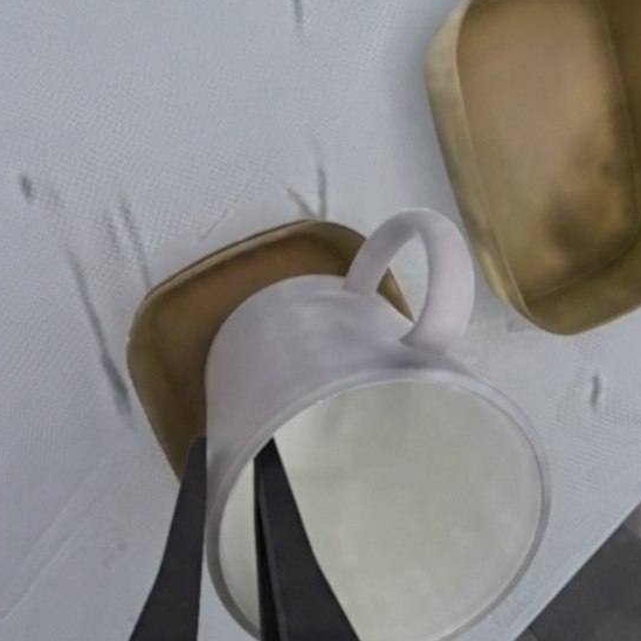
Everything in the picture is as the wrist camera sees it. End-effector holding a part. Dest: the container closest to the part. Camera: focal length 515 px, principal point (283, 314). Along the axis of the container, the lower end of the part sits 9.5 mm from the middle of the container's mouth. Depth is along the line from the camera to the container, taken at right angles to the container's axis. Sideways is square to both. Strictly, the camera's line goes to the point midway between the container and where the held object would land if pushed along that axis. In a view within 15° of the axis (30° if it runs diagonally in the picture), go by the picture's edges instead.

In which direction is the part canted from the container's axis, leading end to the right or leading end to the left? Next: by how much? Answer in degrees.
4° right
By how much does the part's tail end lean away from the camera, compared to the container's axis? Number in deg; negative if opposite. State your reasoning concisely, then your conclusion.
If it were straight, the part would be seen about 26° from end-on
It's seen about 27° from end-on
Its tail end leans 27 - 26 = 1° further from the camera, so its leading end points nearer to the camera
=> 1
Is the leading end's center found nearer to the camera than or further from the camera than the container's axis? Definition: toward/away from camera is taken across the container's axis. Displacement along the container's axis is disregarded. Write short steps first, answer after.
Leading end at (312, 378), container at (312, 429)
Gap along the axis ≈ 9.5 mm
Pushed straight in, it lands at (306, 369)
Its miss has a component of 54.1 px nearer to the camera
Scale that way ≈ 2.09 px/mm
Offset = 54.1 / 2.09 = 25.9 mm
=> Nearer
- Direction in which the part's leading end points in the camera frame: [-0.15, -0.30, 0.94]
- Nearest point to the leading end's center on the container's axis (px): (317, 440)
